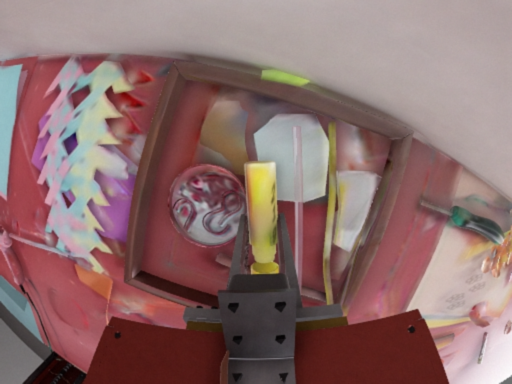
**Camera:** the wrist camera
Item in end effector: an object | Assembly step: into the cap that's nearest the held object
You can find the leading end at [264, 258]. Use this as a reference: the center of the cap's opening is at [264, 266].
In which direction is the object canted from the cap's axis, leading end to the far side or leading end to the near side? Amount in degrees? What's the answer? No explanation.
1 degree to the far side
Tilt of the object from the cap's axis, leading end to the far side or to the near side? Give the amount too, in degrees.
1 degree to the far side
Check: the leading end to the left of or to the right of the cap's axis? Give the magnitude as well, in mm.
0.0 mm
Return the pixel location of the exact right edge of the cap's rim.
[276, 266]
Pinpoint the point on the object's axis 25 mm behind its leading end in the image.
[263, 231]
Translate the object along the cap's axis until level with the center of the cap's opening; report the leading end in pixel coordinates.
[264, 265]
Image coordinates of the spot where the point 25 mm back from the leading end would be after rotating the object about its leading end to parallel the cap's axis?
[263, 231]
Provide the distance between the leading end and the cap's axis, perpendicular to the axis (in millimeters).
1.7
